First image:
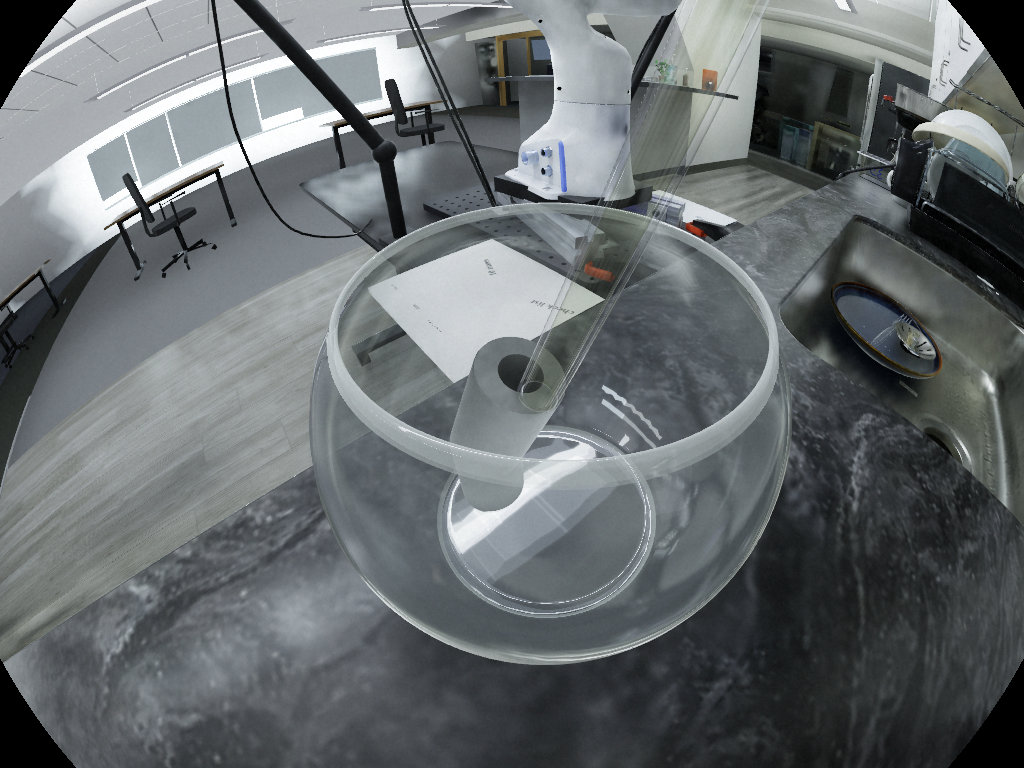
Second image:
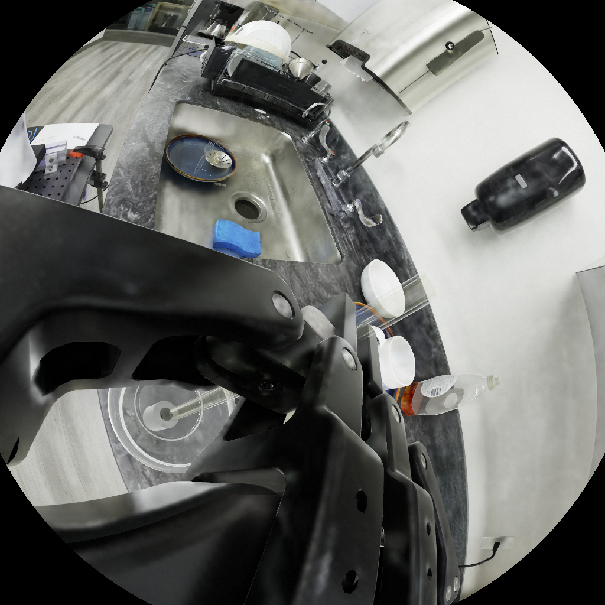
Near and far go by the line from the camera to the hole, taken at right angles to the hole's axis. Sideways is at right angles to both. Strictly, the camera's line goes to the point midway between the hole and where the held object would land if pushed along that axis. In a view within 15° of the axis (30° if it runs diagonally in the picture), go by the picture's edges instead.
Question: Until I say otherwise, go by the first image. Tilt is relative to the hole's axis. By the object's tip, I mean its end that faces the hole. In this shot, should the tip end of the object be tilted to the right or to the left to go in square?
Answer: It should be tilted to the left.
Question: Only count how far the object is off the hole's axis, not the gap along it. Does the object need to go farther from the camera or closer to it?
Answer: Farther from the camera, by 4.8 mm.
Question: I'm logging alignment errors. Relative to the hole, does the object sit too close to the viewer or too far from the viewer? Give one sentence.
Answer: It sits too close to the viewer.
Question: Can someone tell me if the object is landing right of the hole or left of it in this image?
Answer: It's landing right of it.
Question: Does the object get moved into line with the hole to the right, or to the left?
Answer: left
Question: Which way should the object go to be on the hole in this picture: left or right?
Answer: left
